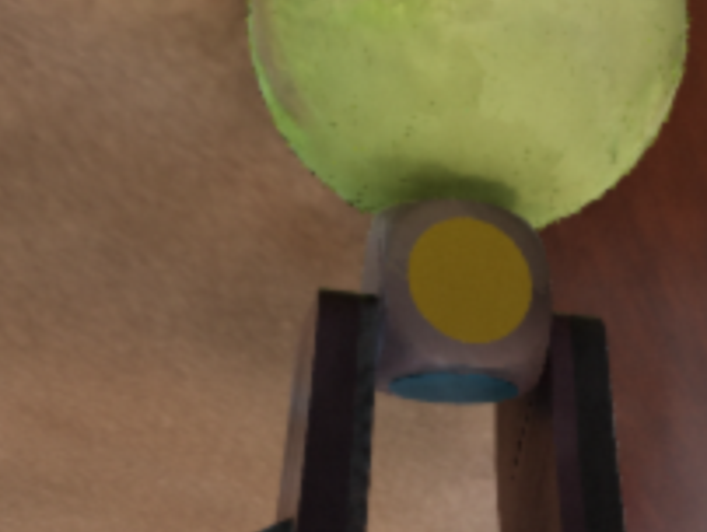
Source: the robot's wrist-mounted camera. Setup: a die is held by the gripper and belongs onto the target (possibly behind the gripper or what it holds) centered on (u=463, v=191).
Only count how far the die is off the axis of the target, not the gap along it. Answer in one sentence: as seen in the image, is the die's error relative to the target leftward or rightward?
Its error is leftward.
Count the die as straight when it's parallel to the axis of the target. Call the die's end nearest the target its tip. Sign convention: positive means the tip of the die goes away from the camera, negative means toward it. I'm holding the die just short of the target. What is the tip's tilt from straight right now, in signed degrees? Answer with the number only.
-14.8
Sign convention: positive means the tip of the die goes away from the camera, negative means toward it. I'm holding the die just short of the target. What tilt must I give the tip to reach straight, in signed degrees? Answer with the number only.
14.8
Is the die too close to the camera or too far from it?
Too far
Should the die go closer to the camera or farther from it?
Closer
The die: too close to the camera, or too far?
Too far
